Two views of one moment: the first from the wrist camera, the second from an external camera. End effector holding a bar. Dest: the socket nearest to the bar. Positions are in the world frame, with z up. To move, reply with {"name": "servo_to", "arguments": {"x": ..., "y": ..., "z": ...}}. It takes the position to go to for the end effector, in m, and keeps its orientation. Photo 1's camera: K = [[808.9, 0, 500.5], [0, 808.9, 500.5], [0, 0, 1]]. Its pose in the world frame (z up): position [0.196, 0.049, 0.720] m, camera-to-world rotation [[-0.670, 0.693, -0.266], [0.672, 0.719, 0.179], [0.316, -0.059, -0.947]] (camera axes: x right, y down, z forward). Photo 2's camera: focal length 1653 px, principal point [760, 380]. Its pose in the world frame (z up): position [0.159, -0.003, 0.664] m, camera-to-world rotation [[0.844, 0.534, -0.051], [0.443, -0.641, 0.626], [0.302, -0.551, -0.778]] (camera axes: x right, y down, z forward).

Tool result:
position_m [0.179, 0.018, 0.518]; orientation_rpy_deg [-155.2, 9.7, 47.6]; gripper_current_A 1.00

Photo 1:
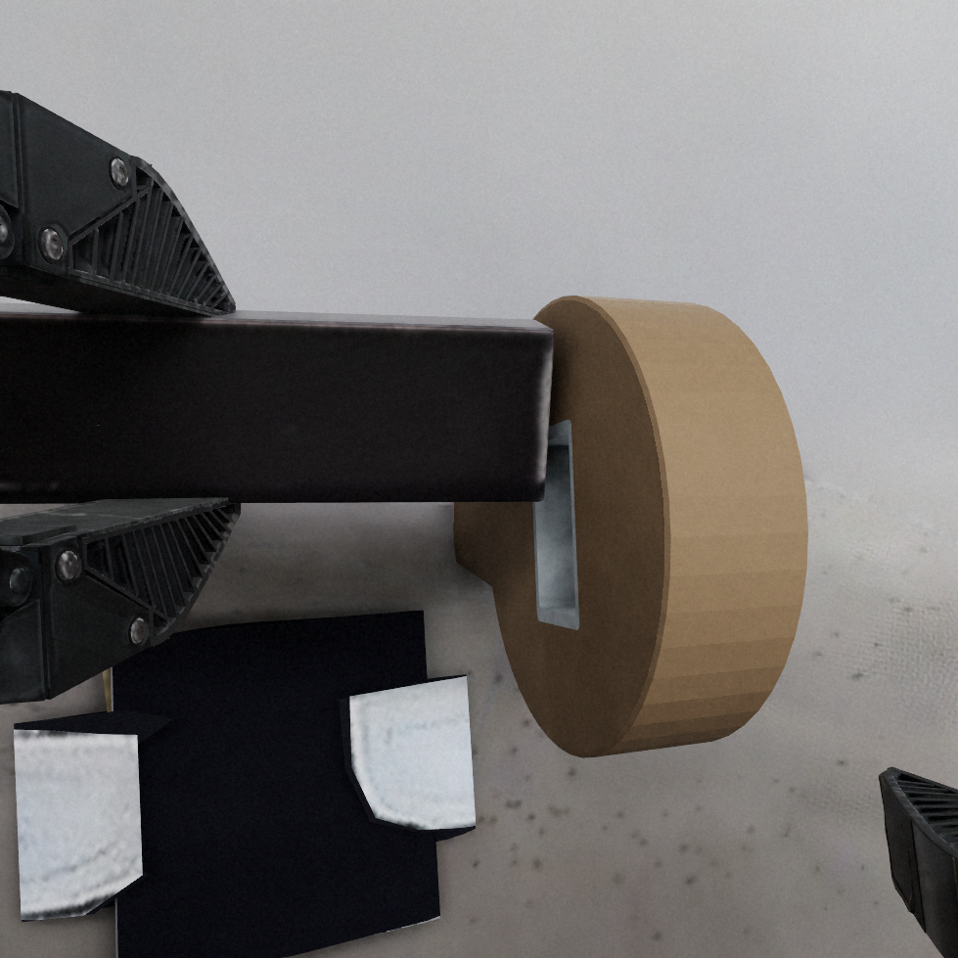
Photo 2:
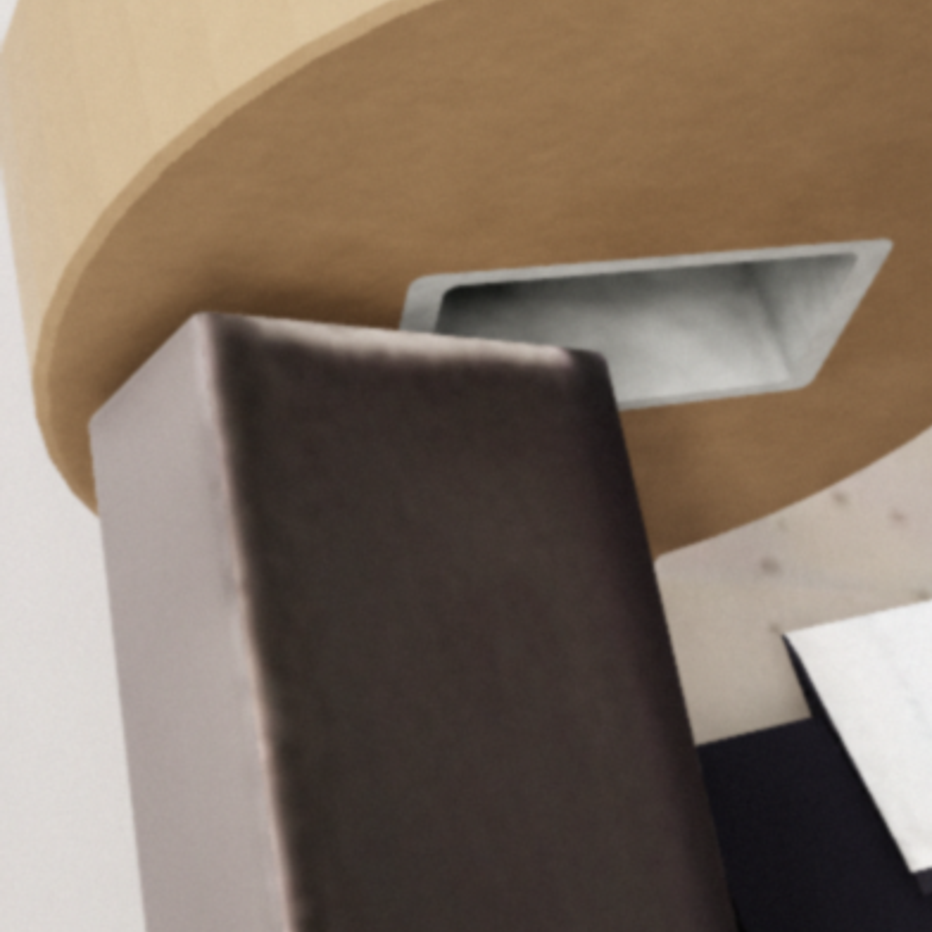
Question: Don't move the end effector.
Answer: {"name": "servo_to", "arguments": {"x": 0.179, "y": 0.018, "z": 0.518}}
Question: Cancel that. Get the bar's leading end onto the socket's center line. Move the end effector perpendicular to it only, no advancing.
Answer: {"name": "servo_to", "arguments": {"x": 0.198, "y": 0.039, "z": 0.515}}
